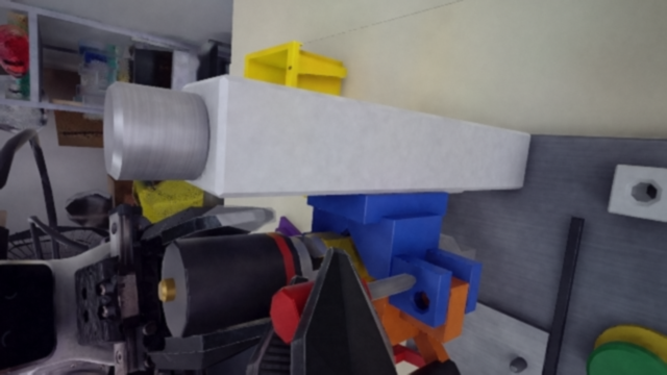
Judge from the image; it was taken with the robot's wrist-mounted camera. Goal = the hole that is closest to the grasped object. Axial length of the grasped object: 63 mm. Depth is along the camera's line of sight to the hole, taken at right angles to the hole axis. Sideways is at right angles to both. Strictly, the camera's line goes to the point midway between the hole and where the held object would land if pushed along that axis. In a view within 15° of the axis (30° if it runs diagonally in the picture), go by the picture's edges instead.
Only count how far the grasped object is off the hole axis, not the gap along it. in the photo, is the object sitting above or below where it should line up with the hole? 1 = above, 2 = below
1
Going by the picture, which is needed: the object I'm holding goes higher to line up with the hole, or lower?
lower
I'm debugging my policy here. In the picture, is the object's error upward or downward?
Upward
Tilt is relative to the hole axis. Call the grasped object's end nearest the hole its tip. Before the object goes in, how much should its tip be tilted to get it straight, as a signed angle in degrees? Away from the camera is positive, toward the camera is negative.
-3°
